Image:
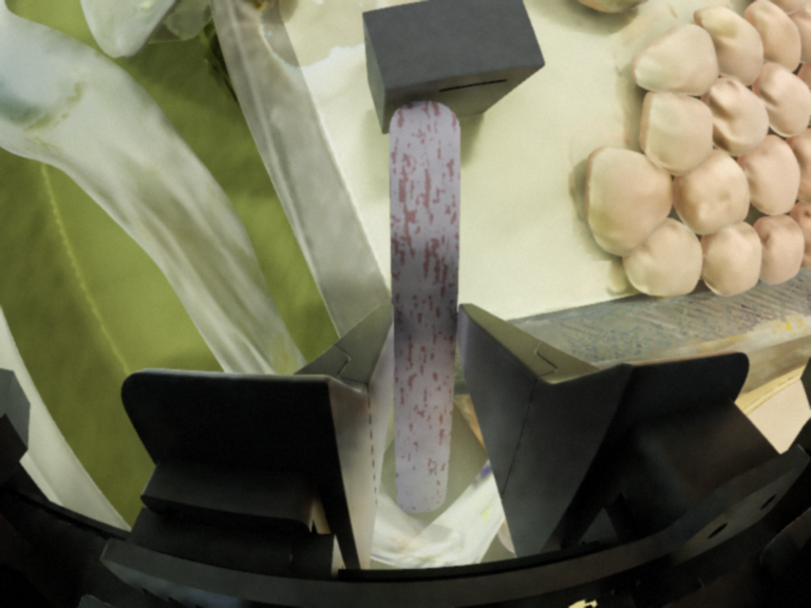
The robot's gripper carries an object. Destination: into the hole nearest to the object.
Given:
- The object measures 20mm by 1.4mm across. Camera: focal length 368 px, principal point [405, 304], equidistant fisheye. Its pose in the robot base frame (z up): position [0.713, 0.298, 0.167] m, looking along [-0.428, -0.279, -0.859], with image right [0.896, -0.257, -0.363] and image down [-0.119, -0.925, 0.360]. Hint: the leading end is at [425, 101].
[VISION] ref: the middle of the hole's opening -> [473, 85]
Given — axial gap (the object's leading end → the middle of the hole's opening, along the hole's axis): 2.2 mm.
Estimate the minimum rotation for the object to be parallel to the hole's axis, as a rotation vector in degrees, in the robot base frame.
[5, 0, 14]
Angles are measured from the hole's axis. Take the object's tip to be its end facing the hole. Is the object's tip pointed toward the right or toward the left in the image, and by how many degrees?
Toward the right, 14°
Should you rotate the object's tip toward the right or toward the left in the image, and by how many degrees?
Toward the left, 14°
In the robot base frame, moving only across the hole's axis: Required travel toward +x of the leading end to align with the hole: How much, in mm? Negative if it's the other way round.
+14
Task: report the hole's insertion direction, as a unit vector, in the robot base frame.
[0.00, 1.00, 0.00]
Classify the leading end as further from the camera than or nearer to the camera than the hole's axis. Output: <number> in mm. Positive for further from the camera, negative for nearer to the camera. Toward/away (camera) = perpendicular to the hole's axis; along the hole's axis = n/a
-4
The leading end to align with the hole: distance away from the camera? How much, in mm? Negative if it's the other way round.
+4
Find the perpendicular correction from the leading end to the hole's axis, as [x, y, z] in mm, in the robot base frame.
[13.5, 0.0, -6.8]
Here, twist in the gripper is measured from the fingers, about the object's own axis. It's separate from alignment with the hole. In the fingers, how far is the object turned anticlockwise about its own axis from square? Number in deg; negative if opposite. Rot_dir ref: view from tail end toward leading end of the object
-4
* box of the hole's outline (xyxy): [438, 79, 507, 92]
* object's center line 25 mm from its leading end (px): [425, 187]
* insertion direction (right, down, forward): [-0.26, -0.93, -0.28]
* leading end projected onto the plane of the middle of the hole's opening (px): [422, 94]
